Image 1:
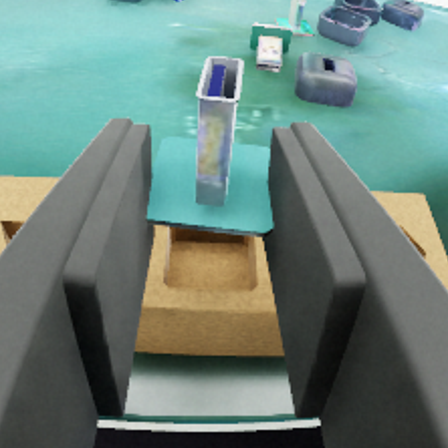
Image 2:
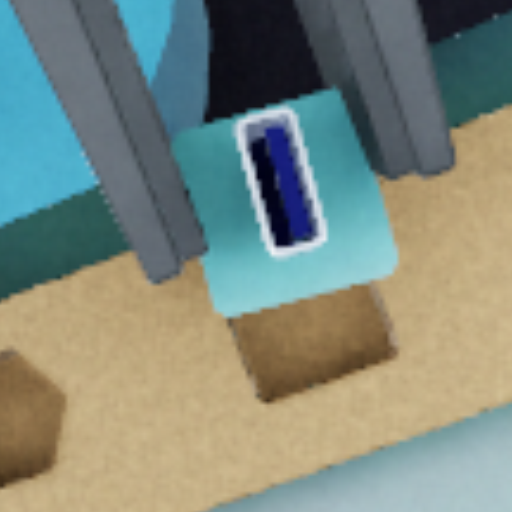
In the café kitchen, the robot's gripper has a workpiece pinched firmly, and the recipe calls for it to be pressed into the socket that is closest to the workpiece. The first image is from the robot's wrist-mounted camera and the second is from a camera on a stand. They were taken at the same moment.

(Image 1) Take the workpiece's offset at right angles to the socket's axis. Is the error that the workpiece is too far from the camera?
No

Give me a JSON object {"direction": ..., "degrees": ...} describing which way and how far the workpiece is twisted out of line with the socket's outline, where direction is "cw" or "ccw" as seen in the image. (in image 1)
{"direction": "cw", "degrees": 6}

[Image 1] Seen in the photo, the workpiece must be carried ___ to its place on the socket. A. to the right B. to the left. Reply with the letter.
A

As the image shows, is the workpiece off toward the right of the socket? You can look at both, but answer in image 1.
No

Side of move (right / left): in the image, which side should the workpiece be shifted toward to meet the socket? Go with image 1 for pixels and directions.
Right

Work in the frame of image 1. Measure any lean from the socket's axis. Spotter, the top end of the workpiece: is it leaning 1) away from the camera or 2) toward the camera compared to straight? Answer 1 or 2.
1

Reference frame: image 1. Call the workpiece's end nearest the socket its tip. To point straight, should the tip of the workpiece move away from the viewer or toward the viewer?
away

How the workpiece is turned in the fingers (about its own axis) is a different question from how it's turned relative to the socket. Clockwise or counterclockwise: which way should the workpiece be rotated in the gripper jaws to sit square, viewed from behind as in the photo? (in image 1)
Counterclockwise

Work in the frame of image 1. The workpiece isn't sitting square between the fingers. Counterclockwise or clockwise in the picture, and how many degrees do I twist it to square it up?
Counterclockwise, 6°
